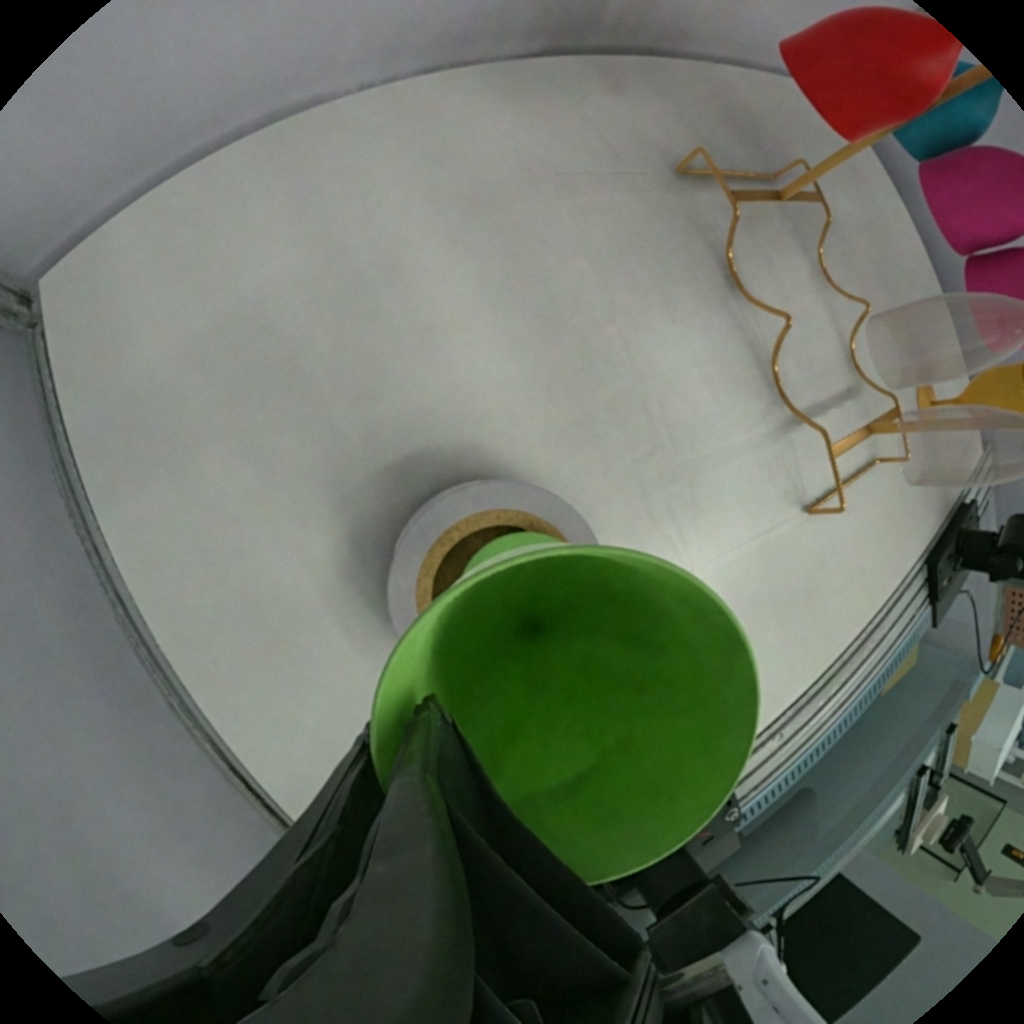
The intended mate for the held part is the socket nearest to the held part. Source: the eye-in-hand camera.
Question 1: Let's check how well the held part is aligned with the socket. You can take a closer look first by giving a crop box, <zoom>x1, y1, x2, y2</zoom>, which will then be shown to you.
<zoom>390, 410, 910, 930</zoom>
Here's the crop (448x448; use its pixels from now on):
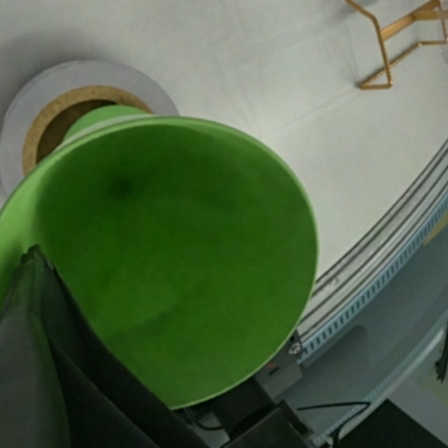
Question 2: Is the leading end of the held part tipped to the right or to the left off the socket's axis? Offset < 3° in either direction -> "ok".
right
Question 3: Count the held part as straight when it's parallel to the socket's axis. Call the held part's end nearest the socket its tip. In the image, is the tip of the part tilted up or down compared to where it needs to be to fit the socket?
down
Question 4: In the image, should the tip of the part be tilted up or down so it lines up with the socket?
up
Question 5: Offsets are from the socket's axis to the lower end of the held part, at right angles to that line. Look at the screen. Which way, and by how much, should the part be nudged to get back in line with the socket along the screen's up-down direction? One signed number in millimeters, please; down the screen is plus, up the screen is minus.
-1.4 mm
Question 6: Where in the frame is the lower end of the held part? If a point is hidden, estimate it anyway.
(117, 164)
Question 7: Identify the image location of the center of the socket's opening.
(96, 159)
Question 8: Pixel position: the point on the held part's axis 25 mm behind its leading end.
(120, 171)
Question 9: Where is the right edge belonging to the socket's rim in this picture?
(154, 155)
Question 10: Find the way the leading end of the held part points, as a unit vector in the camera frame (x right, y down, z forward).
[-0.04, 0.01, 1.00]
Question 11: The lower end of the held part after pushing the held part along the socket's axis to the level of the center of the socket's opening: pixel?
(113, 160)
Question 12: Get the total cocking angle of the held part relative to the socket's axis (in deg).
12°
